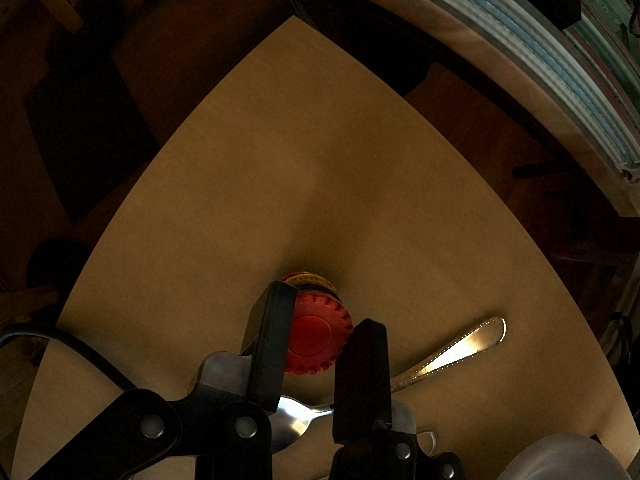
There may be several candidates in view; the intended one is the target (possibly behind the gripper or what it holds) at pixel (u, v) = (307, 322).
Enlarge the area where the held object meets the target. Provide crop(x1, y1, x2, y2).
crop(210, 240, 400, 430)
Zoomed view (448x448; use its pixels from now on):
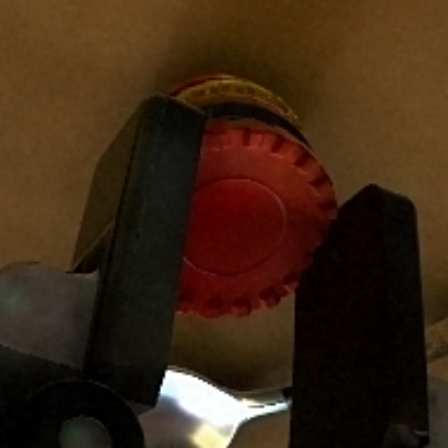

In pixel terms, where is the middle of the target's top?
[230, 194]

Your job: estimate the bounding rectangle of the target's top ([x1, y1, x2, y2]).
[135, 103, 322, 279]

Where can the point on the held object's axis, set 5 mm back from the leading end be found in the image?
[232, 231]

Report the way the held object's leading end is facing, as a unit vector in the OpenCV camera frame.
[-0.21, -0.21, 0.96]

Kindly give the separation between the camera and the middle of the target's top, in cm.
12.4 cm

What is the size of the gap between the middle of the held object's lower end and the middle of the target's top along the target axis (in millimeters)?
14.3 mm

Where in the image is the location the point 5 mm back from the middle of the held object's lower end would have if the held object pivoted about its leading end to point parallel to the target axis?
[230, 226]

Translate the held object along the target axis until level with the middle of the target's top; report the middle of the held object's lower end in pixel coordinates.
[216, 186]

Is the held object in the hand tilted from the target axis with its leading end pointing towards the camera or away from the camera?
Towards

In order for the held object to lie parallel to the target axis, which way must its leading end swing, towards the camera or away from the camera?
Away

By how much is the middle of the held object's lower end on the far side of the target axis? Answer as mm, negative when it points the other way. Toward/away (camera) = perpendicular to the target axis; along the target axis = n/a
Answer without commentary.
-2.1

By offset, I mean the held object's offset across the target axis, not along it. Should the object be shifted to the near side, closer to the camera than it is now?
No
